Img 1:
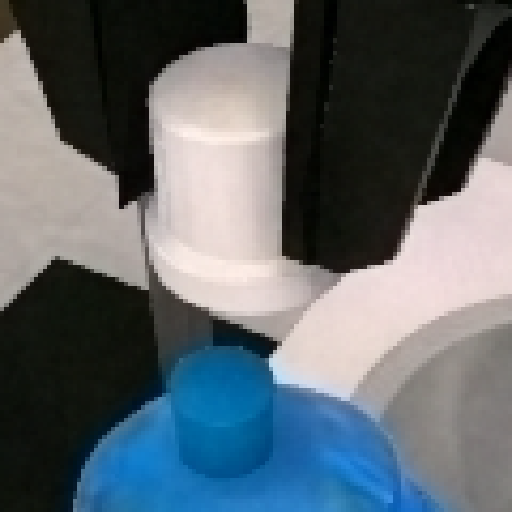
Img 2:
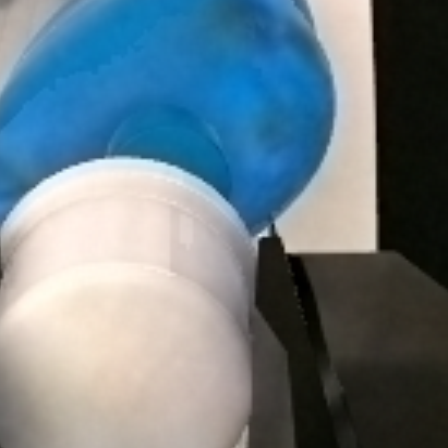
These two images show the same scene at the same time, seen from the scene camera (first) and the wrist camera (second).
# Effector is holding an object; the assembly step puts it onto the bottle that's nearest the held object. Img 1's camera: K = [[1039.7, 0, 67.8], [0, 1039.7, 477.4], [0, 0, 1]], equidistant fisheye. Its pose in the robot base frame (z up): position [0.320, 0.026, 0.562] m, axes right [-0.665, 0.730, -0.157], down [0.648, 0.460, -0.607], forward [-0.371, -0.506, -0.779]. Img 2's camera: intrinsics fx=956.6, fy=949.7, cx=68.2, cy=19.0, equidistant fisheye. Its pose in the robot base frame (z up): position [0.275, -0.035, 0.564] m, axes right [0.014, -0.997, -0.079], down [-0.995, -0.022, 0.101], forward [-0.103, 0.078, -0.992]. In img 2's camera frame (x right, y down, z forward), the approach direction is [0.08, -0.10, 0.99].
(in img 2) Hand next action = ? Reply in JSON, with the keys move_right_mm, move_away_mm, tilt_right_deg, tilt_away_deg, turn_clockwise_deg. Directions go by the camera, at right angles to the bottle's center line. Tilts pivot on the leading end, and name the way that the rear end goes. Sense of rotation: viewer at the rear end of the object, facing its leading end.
{"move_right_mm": 4.6, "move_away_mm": -2.5, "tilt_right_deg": 0, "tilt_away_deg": 2, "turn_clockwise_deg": 0}
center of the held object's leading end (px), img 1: (252, 244)
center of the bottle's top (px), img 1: (221, 382)
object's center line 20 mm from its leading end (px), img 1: (241, 110)
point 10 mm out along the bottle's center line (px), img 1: (217, 332)
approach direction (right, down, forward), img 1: [0.16, 0.61, 0.78]
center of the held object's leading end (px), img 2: (123, 286)
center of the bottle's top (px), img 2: (167, 187)
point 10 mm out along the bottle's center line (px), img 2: (168, 212)
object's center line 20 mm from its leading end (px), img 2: (117, 375)
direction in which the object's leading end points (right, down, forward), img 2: [0.08, -0.06, 0.99]
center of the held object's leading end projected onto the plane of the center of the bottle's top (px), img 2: (128, 207)
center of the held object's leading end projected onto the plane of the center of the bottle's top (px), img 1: (258, 384)

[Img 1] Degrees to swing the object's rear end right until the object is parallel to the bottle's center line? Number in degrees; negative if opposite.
1

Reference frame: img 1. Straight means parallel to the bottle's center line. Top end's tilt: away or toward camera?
toward

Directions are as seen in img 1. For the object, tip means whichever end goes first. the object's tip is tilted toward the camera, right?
no
